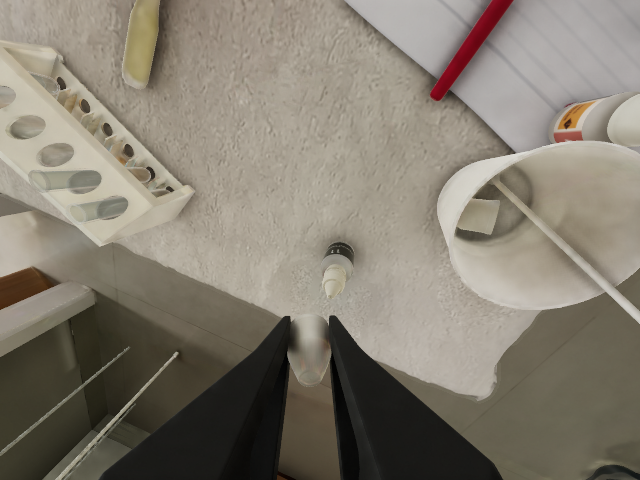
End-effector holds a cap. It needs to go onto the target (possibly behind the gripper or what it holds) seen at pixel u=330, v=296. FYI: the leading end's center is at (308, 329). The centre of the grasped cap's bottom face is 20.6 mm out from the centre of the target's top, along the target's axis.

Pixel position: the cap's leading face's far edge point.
(304, 344)
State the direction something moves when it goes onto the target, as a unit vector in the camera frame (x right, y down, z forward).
[0.21, -0.37, 0.91]
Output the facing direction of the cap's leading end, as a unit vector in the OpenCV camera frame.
[-0.06, -0.37, 0.93]
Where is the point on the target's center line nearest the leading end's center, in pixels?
(323, 323)
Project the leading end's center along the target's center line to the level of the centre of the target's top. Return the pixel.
(318, 302)
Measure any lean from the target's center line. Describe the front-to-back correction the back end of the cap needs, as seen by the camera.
Leaning away from the camera
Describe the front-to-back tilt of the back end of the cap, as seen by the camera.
Leaning toward the camera
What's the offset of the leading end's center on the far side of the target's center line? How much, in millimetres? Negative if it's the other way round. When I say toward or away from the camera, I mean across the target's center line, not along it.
7
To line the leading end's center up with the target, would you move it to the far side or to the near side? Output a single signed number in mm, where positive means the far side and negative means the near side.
-7
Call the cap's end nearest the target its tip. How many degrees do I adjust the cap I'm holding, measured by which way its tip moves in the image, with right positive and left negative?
15°
